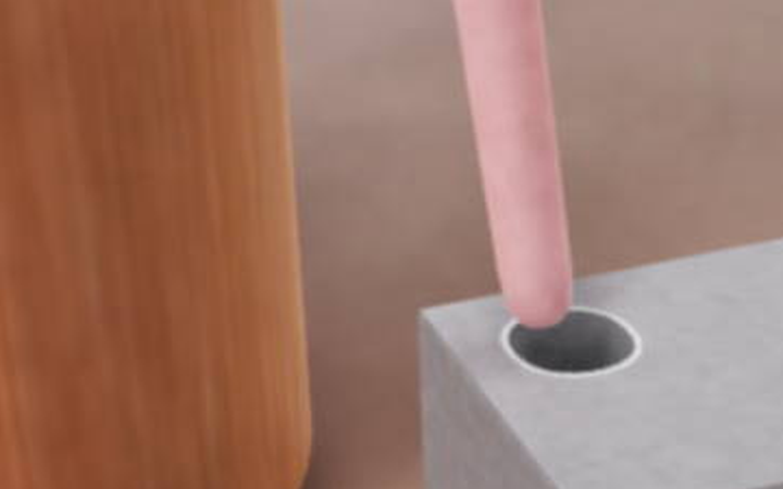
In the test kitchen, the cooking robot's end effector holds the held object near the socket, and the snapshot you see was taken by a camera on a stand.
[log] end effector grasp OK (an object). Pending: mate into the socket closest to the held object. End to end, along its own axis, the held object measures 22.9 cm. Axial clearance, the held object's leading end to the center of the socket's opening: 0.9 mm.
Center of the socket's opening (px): x=570, y=340
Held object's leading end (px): x=542, y=324
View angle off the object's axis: 63 degrees
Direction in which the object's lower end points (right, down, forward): [0.23, 0.91, 0.34]
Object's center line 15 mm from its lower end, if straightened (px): x=542, y=103
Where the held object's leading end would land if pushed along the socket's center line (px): x=542, y=337

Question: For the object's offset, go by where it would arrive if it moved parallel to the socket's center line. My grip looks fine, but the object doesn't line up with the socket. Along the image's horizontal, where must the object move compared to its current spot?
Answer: To the right of it.

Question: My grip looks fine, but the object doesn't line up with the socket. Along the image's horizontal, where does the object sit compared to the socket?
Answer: To the left of it.

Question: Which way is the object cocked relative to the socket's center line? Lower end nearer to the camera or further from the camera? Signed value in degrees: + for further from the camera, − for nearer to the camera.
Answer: -4

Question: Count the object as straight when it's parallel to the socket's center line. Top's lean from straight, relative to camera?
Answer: 4° away from the camera.

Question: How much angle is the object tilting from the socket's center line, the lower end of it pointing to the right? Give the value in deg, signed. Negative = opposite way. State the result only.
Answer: 7

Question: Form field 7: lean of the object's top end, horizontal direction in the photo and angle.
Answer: Left, 7°
